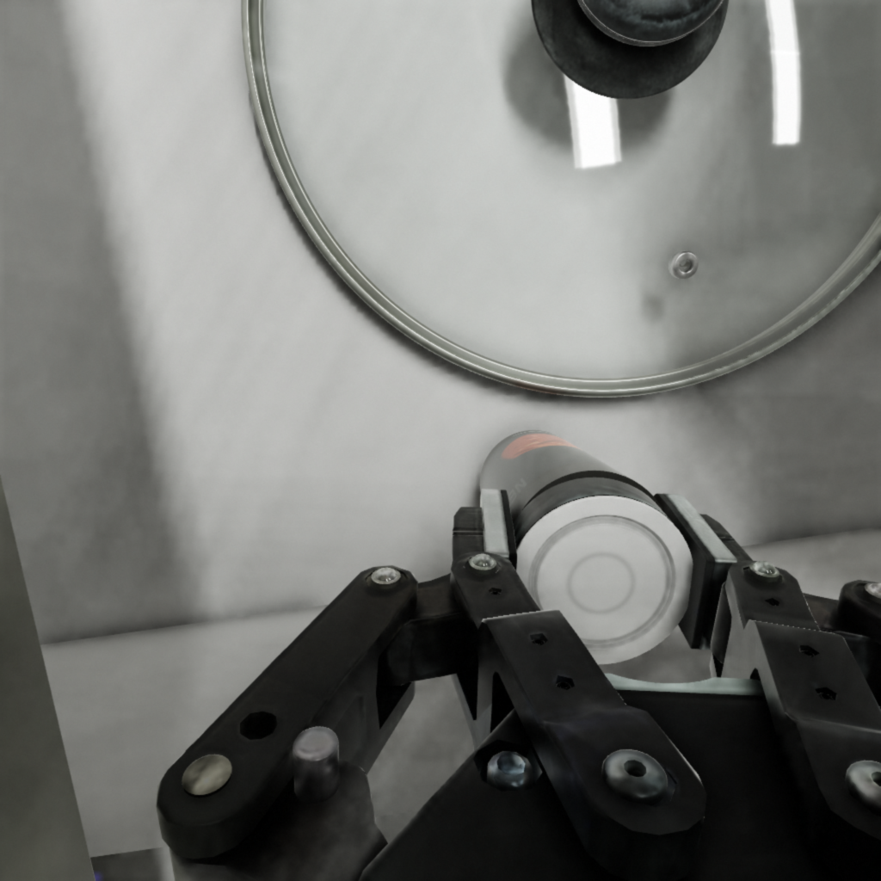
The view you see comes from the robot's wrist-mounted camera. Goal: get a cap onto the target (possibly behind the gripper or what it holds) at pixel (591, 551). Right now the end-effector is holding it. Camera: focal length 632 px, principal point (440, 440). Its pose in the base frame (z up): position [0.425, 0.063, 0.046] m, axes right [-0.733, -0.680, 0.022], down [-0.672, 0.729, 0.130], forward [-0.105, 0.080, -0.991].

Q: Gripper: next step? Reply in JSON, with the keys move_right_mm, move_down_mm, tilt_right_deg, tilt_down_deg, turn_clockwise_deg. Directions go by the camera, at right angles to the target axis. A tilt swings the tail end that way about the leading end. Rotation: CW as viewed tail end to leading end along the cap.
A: {"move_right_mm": 1.7, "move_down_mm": -0.3, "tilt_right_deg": 2, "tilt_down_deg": -7, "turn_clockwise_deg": 0}
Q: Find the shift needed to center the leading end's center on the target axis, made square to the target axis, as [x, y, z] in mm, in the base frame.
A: [-1.0, -1.3, 0.0]
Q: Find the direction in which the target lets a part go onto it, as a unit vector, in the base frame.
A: [0.00, 0.00, -1.00]
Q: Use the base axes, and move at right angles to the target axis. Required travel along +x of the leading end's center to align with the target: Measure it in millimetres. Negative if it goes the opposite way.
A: -1.0
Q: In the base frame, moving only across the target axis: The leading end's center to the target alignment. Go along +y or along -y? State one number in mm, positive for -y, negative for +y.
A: 1.3
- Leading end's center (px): (589, 558)
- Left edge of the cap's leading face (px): (503, 557)
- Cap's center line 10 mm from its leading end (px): (598, 577)
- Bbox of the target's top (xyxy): [508, 470, 673, 630]
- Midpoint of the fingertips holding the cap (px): (574, 522)
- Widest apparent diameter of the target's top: 166 px
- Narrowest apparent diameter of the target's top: 157 px
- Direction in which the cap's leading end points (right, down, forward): [0.02, -0.25, 0.97]
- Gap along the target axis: 4.2 mm
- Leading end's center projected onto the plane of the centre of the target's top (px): (584, 552)
